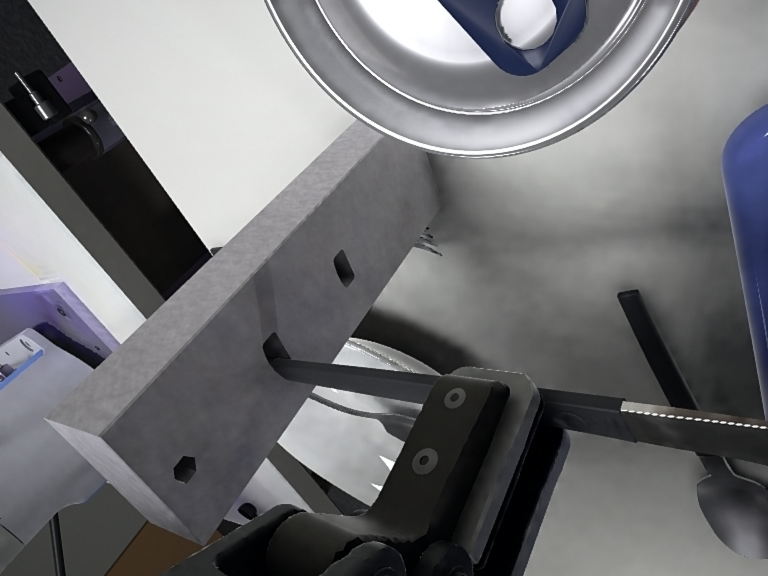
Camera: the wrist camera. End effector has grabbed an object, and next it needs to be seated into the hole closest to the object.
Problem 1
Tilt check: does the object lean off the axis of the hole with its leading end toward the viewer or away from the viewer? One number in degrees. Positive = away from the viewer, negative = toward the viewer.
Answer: 9.6

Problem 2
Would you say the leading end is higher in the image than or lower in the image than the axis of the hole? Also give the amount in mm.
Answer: 4.5 mm lower

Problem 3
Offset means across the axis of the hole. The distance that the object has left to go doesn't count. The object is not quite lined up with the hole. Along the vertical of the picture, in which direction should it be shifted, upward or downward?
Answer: Upward

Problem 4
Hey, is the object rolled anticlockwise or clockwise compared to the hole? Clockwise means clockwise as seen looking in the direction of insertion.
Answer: anticlockwise

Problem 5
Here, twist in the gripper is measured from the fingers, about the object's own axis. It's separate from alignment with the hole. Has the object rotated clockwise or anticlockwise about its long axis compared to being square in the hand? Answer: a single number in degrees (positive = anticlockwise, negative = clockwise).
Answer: 0.7
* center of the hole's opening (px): (276, 354)
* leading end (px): (279, 369)
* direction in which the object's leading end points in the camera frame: [-0.74, 0.00, 0.68]
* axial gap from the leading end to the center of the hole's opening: 2.3 mm
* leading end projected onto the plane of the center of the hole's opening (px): (274, 368)
